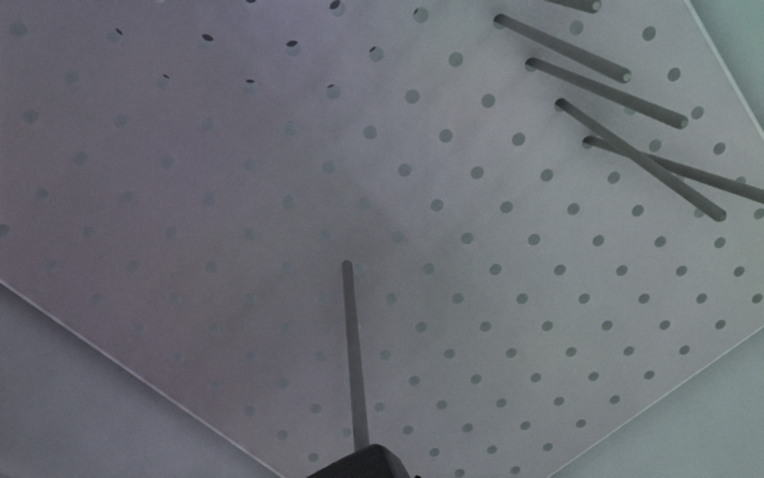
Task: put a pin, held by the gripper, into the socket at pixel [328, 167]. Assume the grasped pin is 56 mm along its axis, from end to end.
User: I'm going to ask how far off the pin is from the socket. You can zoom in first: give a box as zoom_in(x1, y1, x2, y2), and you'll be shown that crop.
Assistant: zoom_in(210, 90, 540, 420)
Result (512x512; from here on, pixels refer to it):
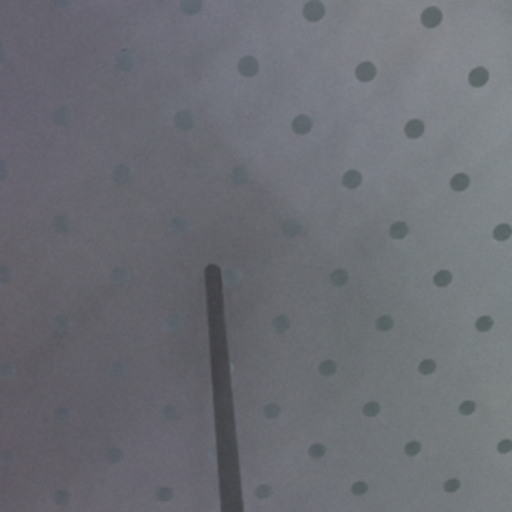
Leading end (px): (212, 268)
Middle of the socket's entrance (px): (184, 120)
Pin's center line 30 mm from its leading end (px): (227, 453)
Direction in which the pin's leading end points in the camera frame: [-0.09, -0.45, 0.89]
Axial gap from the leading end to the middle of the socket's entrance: 20.6 mm
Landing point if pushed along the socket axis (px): (191, 188)
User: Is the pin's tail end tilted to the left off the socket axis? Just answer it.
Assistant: Yes
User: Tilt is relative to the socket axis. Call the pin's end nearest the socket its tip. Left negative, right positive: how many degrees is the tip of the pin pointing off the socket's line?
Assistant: 5°
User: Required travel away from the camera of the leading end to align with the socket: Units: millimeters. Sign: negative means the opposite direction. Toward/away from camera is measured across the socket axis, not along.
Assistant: -8.6
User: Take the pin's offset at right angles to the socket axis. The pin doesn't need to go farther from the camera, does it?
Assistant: No, it doesn't.
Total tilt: 5 degrees
